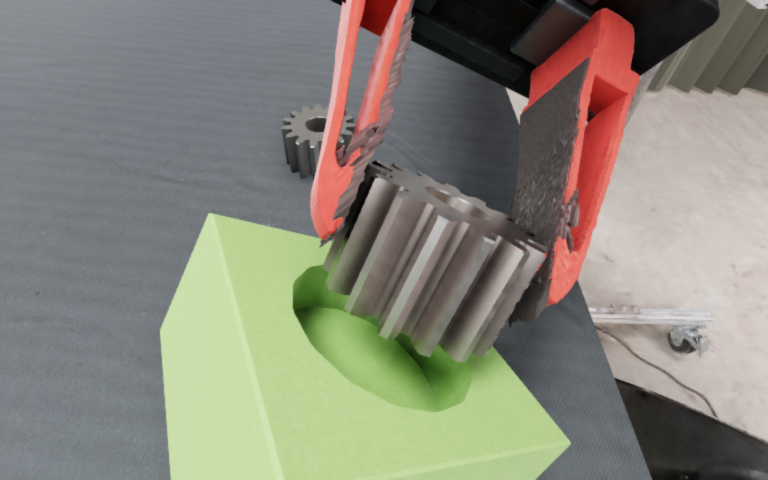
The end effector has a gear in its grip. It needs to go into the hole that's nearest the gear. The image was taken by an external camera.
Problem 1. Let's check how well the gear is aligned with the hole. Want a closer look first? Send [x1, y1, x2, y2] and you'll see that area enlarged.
[170, 80, 530, 440]
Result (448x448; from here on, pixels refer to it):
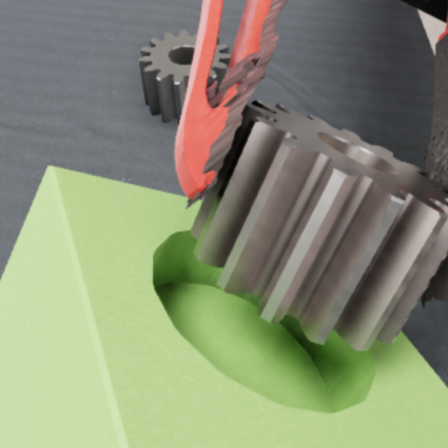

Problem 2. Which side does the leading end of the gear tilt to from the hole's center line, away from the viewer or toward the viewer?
toward

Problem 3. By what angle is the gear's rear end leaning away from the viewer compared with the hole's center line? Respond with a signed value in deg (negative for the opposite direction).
1.7

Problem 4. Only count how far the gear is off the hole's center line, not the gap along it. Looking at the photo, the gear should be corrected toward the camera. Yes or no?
Yes

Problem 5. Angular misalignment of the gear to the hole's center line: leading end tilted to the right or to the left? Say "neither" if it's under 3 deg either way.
right

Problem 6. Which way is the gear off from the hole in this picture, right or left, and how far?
Right, 1 mm

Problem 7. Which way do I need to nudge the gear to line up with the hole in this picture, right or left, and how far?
Left, 1 mm

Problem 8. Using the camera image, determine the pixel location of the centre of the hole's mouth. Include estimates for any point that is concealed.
(268, 306)

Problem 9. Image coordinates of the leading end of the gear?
(295, 273)

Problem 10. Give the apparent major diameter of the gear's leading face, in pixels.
230

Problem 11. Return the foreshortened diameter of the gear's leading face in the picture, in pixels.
94

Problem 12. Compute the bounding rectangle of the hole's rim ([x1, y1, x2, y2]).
[152, 228, 373, 412]

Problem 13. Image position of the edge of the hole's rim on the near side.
(222, 373)

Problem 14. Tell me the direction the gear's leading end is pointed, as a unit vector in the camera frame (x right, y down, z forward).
[-0.40, 0.86, 0.31]

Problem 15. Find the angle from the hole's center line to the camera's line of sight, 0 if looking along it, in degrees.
60.0

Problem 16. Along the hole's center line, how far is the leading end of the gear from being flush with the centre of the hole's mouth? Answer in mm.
8 mm

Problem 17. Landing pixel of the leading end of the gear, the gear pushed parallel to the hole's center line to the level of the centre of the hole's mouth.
(275, 304)
